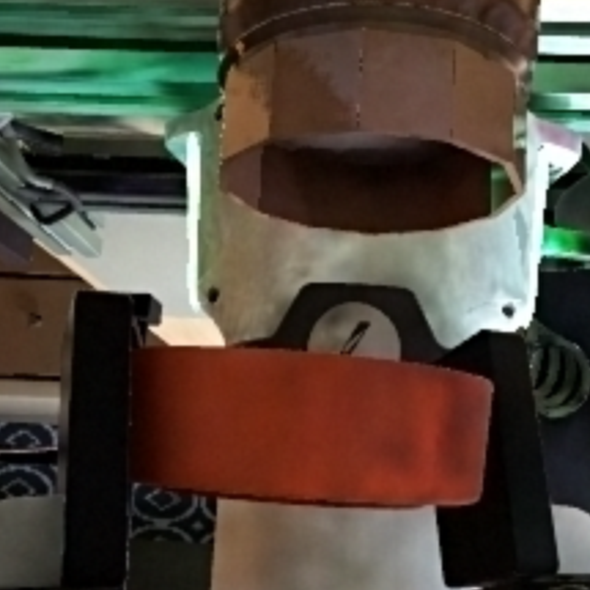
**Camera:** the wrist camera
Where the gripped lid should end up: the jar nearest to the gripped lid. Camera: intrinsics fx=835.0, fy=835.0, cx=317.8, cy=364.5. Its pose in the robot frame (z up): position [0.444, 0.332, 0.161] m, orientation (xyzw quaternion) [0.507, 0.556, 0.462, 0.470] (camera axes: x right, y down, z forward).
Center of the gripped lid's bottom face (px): (300, 372)
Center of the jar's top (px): (368, 191)
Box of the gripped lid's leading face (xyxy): [107, 345, 493, 391]
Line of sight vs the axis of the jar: 71 deg
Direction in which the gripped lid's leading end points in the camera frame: [0.07, -0.99, 0.10]
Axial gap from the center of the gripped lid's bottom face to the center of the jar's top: 0.0315 m
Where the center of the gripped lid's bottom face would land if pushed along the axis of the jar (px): (312, 171)

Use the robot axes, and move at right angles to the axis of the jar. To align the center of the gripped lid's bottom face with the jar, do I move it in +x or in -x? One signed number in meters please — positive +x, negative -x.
0.0074

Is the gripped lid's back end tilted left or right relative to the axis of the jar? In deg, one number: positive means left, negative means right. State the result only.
1

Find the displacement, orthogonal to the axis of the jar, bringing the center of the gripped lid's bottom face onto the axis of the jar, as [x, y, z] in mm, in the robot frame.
[7.4, 9.4, 0.0]

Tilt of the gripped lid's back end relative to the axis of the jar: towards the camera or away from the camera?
Away

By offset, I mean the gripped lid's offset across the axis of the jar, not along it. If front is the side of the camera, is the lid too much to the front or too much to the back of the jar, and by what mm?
Too much to the front, 7.8 mm.

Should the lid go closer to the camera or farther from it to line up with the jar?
Farther

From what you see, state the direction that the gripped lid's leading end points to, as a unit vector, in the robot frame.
[-0.03, 0.02, -1.00]

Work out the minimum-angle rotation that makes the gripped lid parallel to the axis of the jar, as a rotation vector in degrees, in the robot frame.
[-1, -2, 0]
